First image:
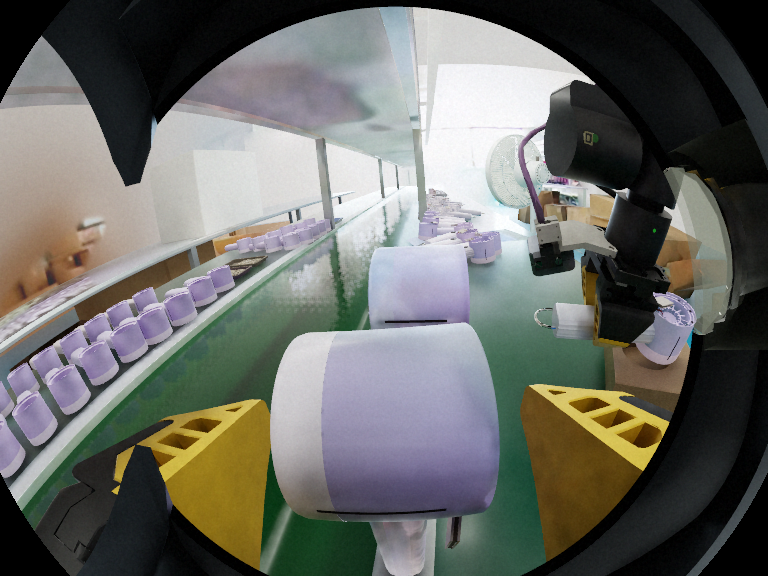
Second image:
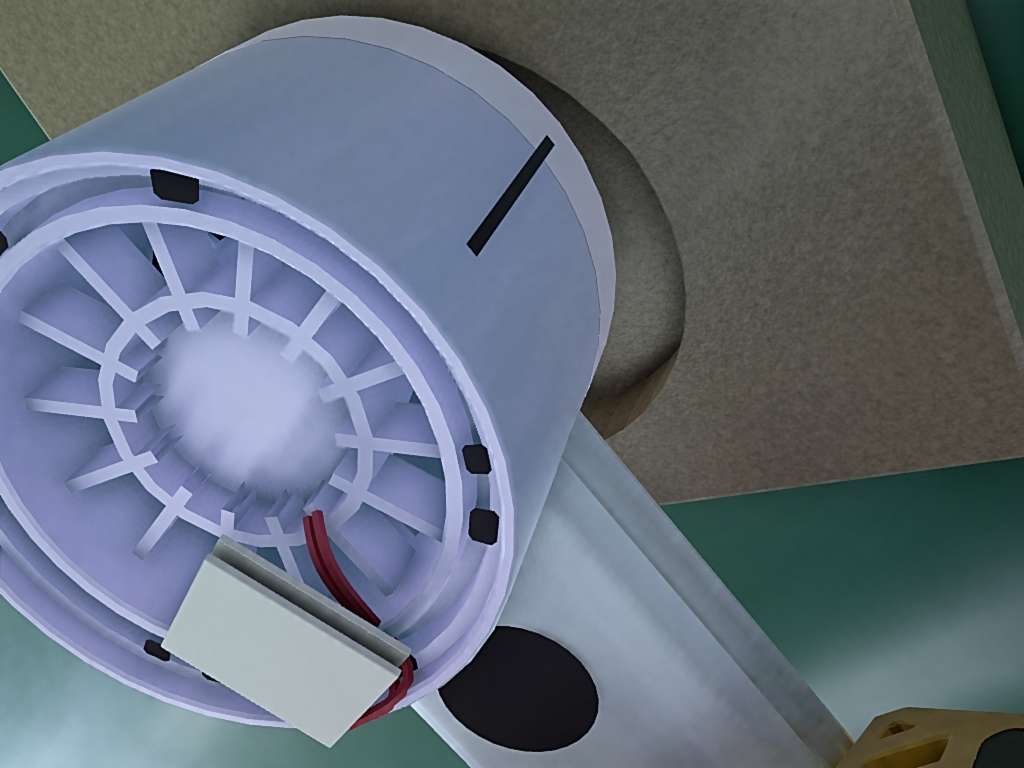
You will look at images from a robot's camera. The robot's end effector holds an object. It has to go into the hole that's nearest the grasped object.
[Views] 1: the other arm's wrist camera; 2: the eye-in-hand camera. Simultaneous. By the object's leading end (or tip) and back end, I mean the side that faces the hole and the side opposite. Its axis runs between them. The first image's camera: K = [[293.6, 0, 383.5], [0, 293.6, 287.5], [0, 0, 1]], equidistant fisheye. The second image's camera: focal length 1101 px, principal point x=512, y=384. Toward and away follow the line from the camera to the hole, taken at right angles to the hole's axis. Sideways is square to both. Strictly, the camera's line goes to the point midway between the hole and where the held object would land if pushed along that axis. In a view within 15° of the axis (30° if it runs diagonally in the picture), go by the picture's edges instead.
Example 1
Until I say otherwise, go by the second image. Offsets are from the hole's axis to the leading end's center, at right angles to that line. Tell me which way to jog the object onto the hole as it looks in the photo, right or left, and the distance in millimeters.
Right, 8.6 millimeters
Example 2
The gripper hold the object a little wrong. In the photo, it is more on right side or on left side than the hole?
Left side
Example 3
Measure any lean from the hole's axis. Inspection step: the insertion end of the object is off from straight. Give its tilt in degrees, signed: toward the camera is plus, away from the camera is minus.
-11°
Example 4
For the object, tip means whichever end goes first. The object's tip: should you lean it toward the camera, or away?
toward
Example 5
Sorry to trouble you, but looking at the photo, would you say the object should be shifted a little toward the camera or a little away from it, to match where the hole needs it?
away
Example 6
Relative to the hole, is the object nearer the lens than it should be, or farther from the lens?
Nearer
